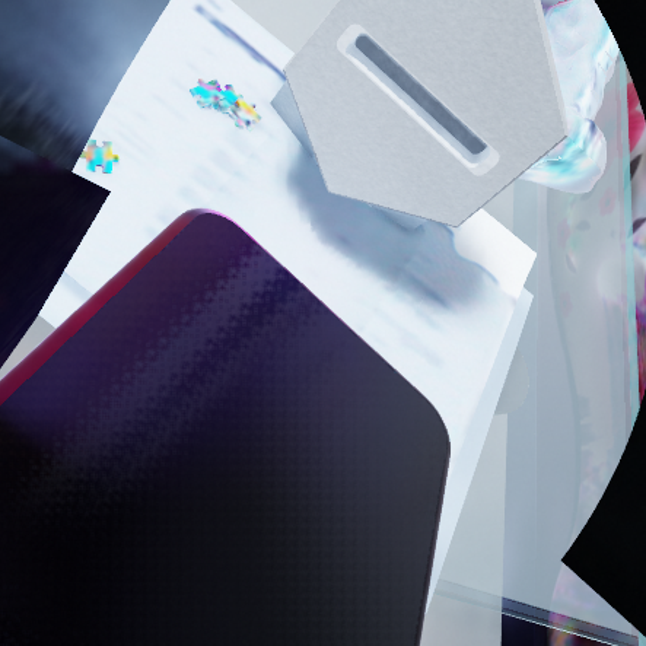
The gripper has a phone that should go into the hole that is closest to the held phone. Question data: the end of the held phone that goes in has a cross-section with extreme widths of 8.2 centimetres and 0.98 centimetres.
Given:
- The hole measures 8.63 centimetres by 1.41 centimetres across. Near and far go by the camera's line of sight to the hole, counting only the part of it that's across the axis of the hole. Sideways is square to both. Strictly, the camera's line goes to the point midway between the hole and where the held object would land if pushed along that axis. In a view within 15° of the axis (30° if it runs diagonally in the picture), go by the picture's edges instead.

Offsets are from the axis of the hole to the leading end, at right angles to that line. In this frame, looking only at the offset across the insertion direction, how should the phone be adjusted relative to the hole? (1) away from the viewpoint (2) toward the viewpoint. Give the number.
1

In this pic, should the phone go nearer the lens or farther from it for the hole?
Farther

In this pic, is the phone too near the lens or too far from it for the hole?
Too near

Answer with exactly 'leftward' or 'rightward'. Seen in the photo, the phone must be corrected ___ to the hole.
leftward
